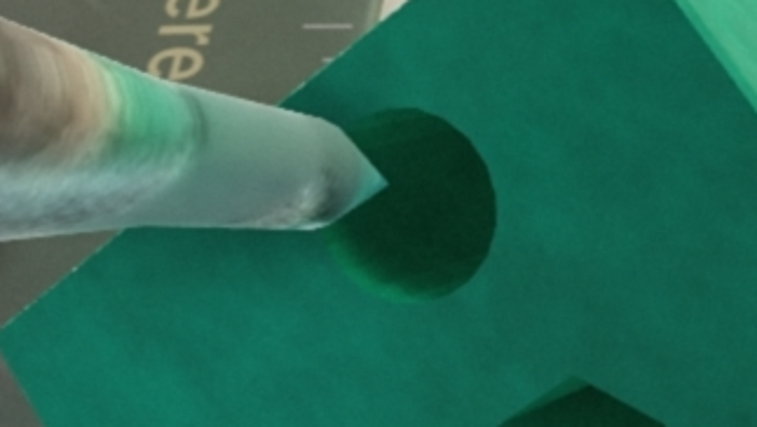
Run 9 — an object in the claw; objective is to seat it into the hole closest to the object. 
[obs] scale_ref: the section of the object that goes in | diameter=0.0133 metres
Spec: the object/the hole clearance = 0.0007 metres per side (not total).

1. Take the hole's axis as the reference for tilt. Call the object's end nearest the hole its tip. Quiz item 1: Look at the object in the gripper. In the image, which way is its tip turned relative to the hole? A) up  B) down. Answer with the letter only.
B
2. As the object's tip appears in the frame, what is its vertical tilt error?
Tip tilted down
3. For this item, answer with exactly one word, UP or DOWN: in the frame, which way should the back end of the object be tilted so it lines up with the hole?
DOWN
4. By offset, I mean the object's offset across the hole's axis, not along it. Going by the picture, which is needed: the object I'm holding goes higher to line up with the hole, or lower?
lower
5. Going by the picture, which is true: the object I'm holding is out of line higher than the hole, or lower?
higher
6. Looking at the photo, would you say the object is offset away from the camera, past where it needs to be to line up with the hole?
No
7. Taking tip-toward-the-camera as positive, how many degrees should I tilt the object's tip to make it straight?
-8 degrees
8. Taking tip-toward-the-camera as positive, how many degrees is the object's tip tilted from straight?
8 degrees
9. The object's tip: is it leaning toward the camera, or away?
toward
